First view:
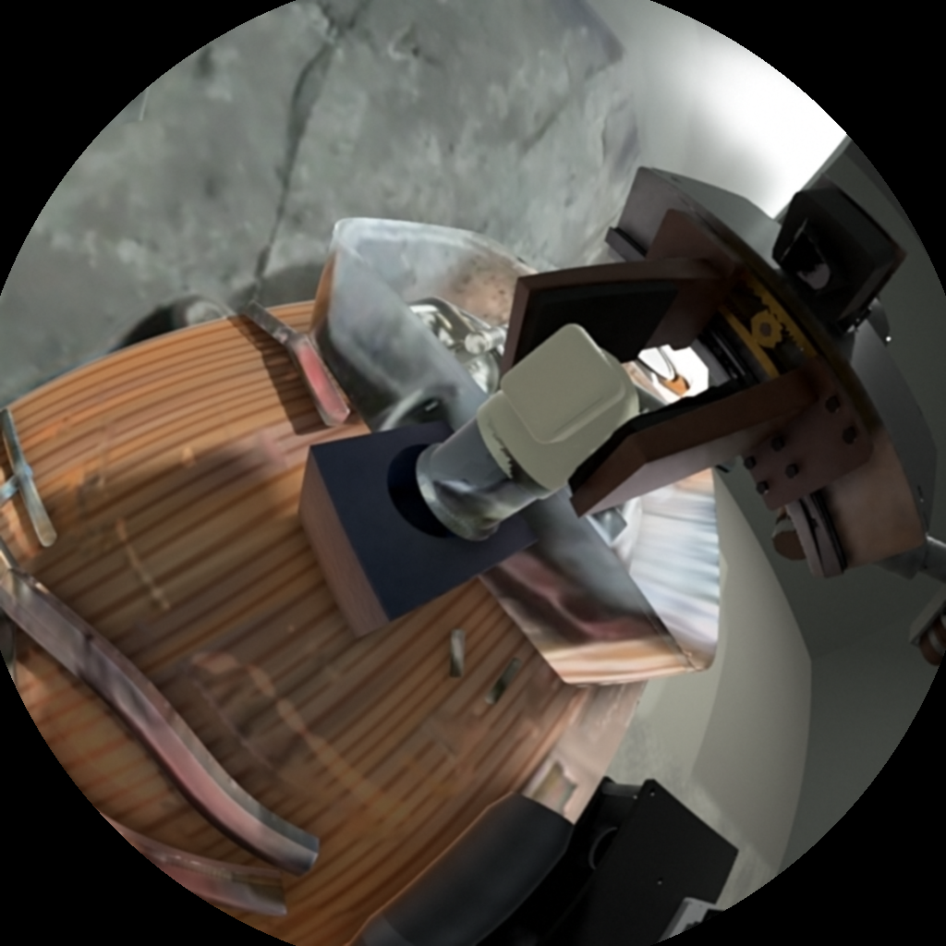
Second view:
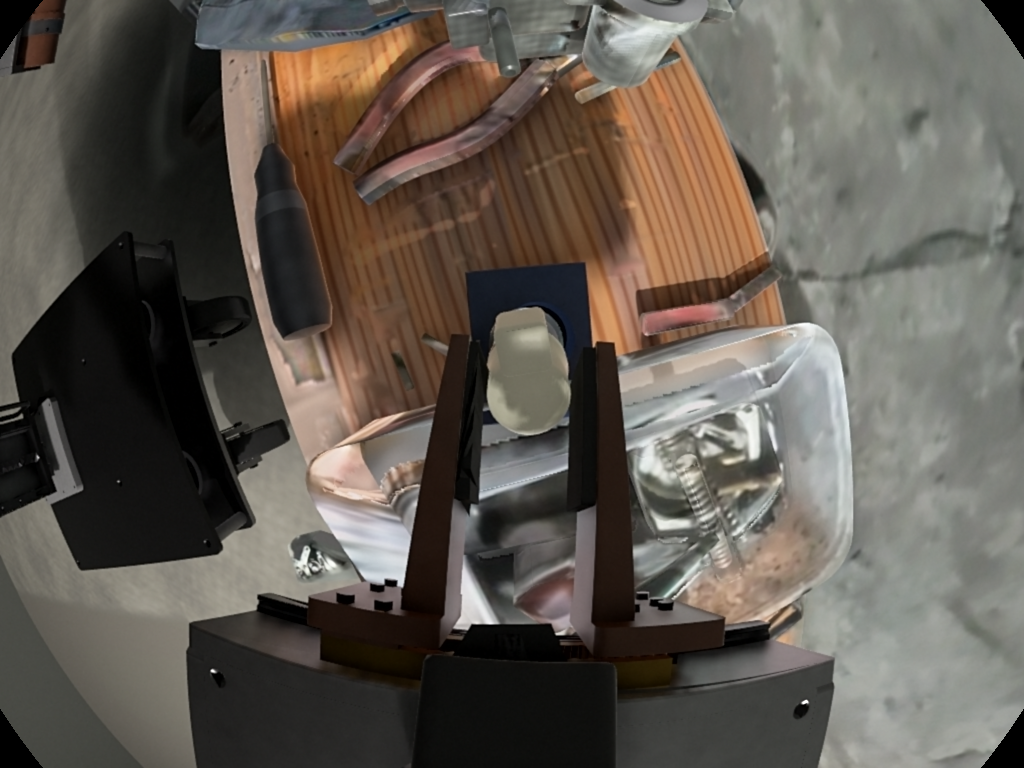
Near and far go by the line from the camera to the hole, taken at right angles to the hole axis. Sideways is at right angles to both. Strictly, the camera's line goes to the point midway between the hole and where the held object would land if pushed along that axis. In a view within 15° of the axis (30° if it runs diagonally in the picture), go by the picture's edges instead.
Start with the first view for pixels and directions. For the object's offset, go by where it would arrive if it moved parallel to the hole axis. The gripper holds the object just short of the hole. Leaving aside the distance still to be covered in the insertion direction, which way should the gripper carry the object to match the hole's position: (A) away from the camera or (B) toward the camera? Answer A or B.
A
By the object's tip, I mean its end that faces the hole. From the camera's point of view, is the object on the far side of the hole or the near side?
The near side
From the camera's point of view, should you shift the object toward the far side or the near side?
The far side
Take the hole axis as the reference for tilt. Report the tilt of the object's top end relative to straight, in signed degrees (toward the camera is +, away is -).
-16.7°
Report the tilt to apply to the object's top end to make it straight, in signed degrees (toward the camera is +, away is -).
+16.7°
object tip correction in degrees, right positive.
9.0
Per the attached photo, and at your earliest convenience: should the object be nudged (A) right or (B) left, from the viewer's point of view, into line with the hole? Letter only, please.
B
